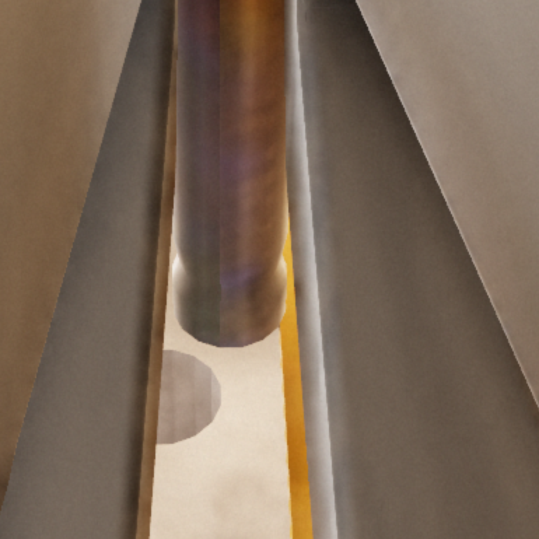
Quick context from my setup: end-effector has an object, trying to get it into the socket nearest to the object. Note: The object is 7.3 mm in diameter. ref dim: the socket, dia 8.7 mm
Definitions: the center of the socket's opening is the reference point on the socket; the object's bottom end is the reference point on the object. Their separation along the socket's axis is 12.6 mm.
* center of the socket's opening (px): x=159, y=396
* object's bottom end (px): x=229, y=309
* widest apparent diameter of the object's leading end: 113 px
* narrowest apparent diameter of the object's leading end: 87 px
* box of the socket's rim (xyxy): [97, 349, 221, 444]
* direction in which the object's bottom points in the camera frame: [-0.10, 0.62, 0.78]
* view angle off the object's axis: 38.4 degrees
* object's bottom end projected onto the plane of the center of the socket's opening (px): x=229, y=428
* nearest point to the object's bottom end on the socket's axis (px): x=153, y=276
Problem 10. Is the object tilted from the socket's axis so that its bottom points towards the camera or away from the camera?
away
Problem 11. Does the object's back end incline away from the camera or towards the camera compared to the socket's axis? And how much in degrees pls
towards, 3.2 degrees
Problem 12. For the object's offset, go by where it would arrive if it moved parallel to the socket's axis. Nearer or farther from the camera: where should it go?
farther
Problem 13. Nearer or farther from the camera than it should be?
nearer
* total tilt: 3.2 degrees
